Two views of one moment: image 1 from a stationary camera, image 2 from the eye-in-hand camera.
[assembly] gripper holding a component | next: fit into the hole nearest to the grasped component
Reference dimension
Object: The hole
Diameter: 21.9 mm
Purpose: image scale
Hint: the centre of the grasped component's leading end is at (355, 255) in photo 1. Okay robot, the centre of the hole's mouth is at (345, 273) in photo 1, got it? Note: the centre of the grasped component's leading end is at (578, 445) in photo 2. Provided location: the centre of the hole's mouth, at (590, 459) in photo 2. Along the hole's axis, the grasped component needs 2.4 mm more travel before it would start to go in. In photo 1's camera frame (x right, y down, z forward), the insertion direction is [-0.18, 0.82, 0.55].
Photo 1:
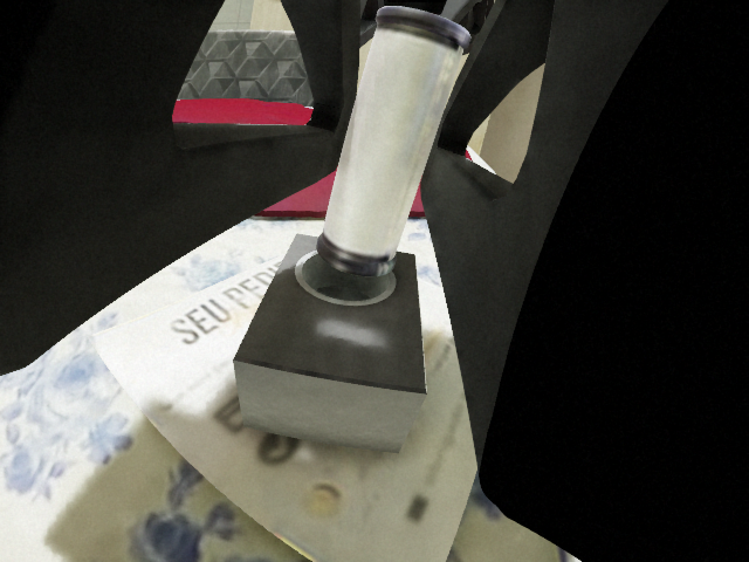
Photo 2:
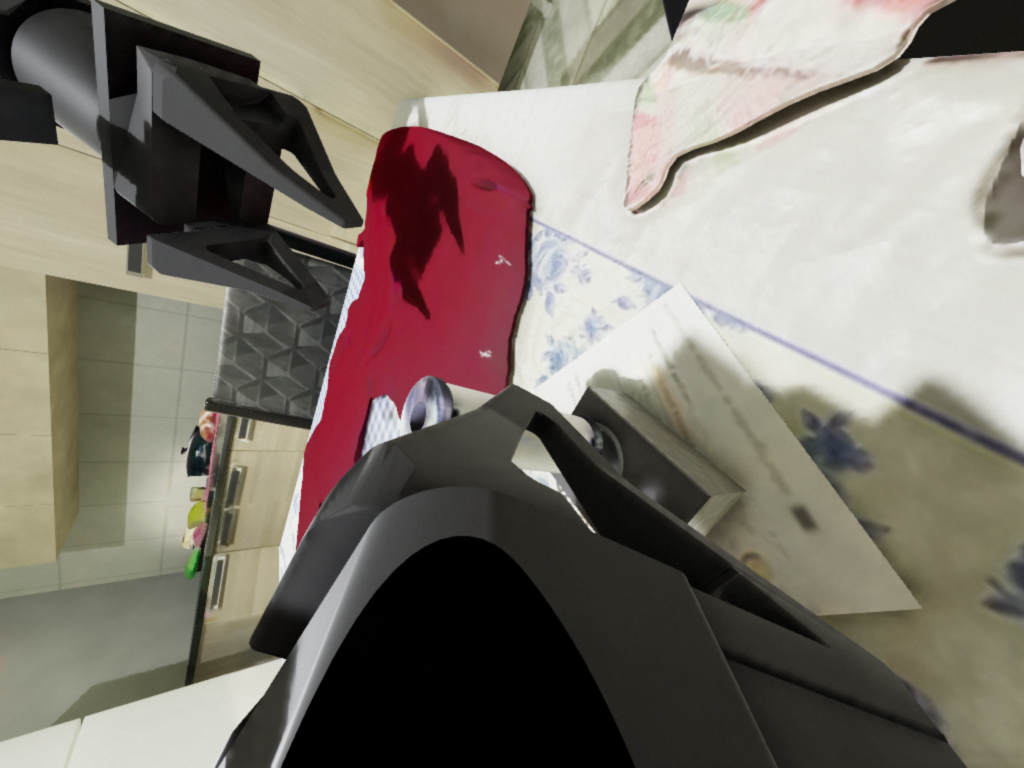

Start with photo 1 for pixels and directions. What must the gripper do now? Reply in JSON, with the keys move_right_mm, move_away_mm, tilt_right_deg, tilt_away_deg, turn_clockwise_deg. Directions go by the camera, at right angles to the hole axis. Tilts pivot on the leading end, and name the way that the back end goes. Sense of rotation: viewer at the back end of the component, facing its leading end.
{"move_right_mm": -1.6, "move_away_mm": -5.2, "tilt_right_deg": -5, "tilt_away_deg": -3, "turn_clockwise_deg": 0}
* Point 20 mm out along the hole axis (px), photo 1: (358, 198)
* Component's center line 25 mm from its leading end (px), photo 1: (382, 162)
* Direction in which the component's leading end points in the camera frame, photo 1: [-0.27, 0.82, 0.50]
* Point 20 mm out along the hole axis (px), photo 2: (547, 460)
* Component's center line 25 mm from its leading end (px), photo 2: (523, 436)
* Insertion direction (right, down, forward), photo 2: [0.78, 0.12, 0.62]
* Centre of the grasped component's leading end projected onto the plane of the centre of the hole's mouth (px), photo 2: (583, 445)
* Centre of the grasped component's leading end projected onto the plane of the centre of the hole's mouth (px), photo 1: (354, 263)

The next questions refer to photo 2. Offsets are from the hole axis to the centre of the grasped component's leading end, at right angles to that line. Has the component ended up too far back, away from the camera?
Yes

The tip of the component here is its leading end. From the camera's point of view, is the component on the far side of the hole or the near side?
The far side
